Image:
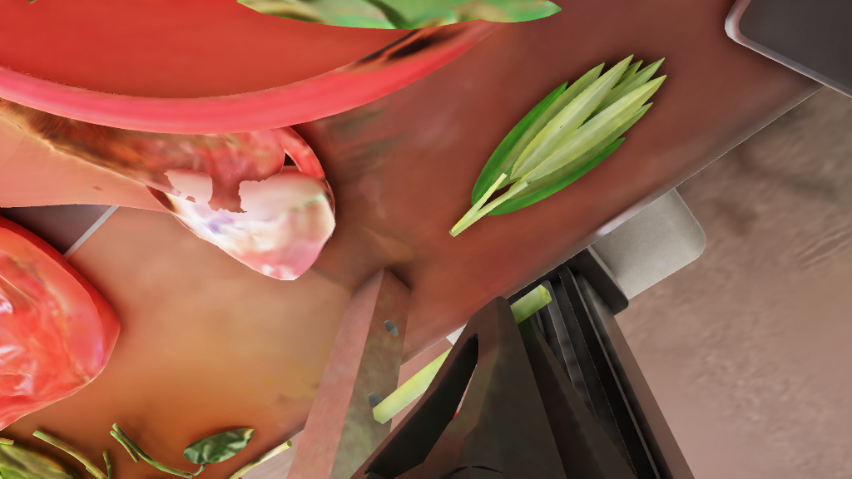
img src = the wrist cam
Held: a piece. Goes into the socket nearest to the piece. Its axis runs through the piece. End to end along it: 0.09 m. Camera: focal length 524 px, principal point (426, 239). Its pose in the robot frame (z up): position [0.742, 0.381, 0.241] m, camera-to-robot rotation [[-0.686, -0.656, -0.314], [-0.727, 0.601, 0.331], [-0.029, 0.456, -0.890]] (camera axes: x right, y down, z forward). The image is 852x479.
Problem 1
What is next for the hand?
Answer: Tilt the piece's back end 16° further from the camera, pivoting on its leading end. Shift the piece 5 mm toward the top of the picture and 16 mm further from the camera. Then push it straight in.

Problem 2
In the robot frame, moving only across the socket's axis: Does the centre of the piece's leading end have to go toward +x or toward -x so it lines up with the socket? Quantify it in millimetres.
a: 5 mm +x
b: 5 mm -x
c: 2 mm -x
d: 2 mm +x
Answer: b

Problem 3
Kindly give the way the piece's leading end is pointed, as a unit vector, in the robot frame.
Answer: [-0.17, 0.96, -0.23]

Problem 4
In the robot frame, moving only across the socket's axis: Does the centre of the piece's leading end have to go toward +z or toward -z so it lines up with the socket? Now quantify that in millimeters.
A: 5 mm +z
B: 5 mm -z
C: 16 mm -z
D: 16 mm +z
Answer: C

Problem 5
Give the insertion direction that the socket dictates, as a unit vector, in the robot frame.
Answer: [0.00, 1.00, 0.00]
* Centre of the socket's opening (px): (376, 402)
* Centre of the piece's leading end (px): (380, 414)
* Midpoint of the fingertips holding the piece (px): (501, 315)
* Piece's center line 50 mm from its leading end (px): (459, 355)
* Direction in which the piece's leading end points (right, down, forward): [-0.58, 0.58, 0.57]
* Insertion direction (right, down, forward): [-0.73, 0.60, 0.33]
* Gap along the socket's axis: 10 mm
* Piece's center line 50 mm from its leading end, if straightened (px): (478, 345)
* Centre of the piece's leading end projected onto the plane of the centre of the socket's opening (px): (363, 426)
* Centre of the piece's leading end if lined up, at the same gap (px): (392, 391)
